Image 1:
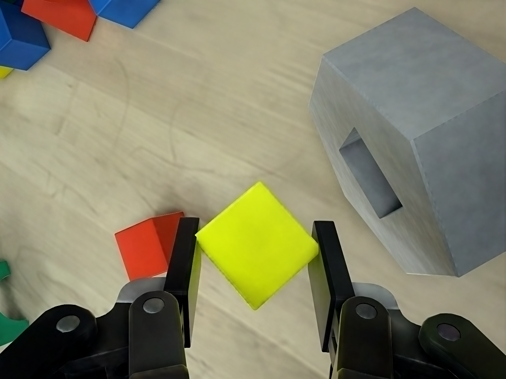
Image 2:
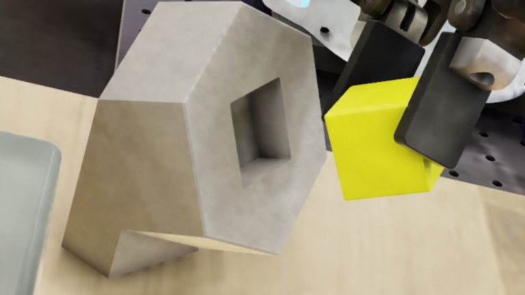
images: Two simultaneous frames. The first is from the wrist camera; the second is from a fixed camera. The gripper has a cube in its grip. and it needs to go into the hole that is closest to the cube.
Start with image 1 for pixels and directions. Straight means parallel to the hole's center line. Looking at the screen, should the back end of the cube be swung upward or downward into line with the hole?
upward

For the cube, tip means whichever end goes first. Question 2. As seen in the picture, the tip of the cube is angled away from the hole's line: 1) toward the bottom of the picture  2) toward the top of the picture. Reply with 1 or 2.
2

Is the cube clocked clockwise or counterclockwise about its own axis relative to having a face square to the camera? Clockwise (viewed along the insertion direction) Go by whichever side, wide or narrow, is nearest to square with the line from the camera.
Counterclockwise

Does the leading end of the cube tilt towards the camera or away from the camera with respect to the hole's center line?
Away

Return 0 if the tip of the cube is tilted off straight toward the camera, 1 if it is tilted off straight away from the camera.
1

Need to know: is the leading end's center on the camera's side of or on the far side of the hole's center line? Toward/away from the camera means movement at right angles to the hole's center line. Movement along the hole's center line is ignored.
Far side

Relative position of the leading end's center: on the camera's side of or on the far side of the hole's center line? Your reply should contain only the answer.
Far side
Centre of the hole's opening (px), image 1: (367, 176)
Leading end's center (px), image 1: (286, 221)
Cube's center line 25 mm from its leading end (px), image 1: (232, 269)
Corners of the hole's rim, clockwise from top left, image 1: (354, 126), (404, 209), (379, 219), (338, 150)
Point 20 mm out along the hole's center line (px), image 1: (318, 203)
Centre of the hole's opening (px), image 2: (261, 132)
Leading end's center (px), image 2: (346, 142)
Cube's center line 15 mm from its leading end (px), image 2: (391, 137)
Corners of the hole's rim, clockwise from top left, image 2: (229, 103), (279, 76), (291, 159), (242, 189)
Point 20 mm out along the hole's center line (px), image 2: (312, 134)
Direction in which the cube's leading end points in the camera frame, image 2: [-0.91, 0.11, 0.39]
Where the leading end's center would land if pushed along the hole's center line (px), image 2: (262, 138)
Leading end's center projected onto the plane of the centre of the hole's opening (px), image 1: (366, 178)

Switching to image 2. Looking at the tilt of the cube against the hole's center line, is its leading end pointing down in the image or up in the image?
Down

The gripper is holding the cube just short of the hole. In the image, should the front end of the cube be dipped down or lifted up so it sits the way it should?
up

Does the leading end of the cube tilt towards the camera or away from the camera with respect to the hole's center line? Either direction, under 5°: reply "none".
Towards
